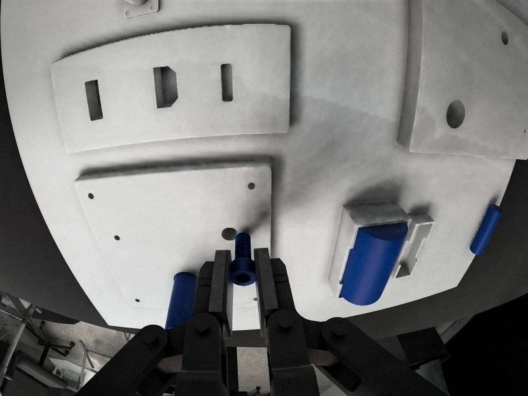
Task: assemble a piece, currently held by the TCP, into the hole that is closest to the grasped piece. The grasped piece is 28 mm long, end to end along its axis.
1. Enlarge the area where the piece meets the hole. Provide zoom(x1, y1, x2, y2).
zoom(180, 200, 280, 300)
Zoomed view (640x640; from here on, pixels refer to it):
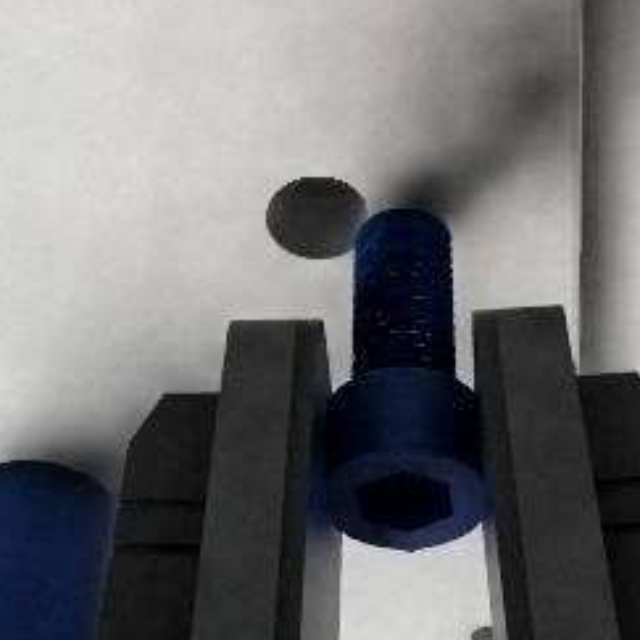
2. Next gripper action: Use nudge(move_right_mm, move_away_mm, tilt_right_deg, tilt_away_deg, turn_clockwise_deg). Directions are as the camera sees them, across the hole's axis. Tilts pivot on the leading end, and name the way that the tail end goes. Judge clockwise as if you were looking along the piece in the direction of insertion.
nudge(-7.3, 0.2, 1, -5, 0)
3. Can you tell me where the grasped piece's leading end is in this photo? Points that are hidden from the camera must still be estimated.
(403, 238)
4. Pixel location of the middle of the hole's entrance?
(318, 219)
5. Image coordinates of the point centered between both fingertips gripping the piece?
(404, 464)
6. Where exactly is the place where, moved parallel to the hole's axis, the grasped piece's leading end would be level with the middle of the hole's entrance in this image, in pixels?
(402, 216)
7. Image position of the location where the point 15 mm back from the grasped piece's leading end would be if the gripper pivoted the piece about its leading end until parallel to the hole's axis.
(408, 358)
